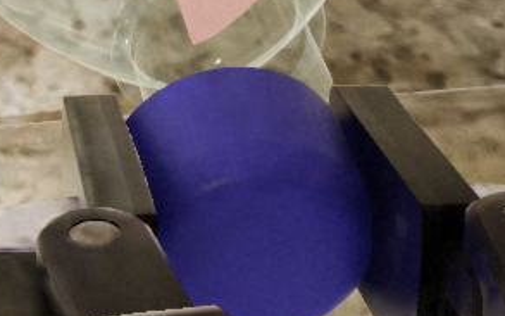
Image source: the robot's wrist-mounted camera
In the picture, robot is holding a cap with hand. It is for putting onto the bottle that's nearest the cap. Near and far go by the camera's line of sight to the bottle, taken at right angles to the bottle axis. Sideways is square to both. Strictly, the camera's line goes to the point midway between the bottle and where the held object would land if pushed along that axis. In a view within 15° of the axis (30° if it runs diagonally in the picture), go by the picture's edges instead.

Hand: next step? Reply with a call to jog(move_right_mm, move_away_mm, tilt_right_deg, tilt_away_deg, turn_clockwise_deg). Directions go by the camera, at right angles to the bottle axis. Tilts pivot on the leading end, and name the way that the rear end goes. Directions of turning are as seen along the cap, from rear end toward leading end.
jog(4.6, 0.3, 1, 8, 0)
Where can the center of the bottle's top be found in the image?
(242, 110)
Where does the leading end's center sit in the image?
(224, 163)
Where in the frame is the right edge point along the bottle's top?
(333, 80)
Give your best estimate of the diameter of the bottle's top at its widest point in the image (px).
187
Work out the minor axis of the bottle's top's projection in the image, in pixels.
131
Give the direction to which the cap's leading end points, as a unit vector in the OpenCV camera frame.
[-0.02, -0.52, 0.85]
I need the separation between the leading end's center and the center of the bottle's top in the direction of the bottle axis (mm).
9
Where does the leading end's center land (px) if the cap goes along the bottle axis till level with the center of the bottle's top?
(209, 119)
